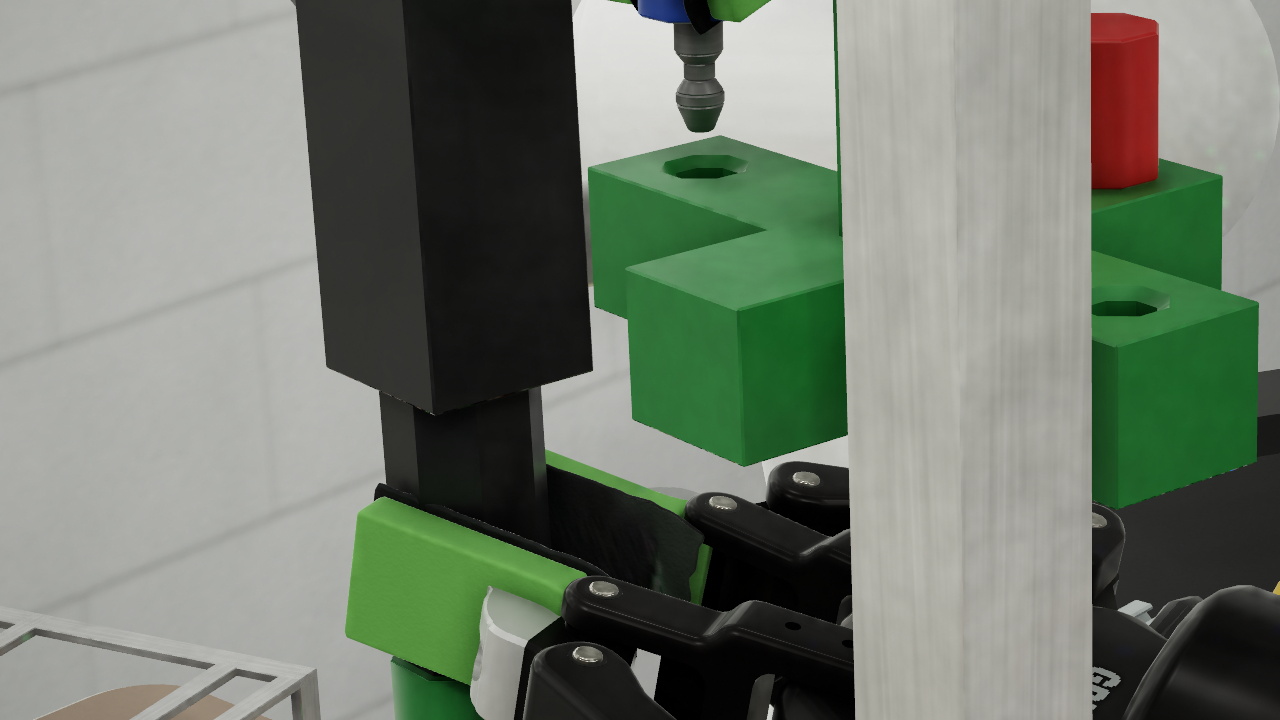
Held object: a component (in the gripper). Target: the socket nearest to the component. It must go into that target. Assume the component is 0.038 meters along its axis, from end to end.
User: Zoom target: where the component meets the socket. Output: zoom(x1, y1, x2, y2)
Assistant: zoom(580, 0, 820, 240)
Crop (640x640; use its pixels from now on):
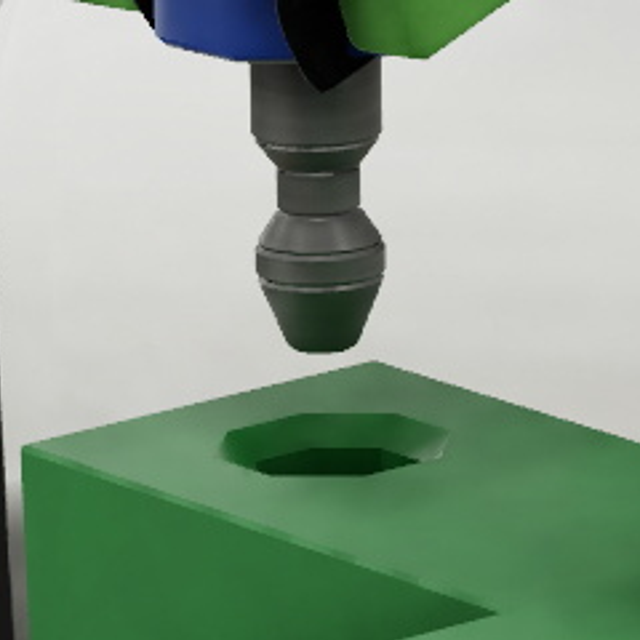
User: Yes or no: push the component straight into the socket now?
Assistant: No. Swing the component's upper end 2° towards the camera, pivoting on its bottom. Move the component 7 mm towards the camera. Then push it straight in.
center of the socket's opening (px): (332, 444)
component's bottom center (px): (322, 347)
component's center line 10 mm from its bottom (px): (317, 164)
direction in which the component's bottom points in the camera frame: [0.03, 0.96, 0.29]
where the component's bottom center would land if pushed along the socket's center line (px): (325, 408)
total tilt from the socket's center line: 2°
